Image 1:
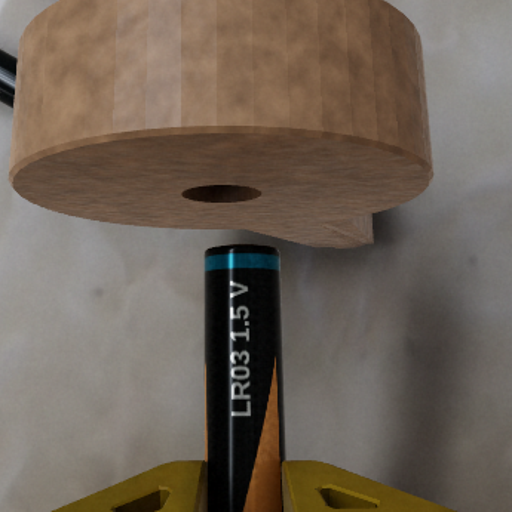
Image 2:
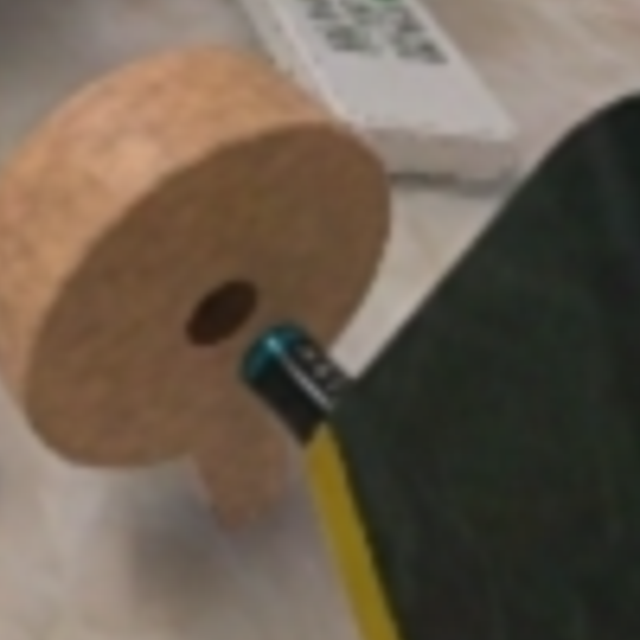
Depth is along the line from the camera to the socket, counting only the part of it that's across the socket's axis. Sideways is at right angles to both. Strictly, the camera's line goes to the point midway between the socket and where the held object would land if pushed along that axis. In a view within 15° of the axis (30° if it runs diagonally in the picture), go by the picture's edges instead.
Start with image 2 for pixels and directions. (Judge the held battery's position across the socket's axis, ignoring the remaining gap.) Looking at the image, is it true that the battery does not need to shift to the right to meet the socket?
Yes

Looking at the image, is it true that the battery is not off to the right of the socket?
No

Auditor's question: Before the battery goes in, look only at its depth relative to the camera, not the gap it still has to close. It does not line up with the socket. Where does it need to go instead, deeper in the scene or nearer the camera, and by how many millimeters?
Nearer the camera, 2.5 mm
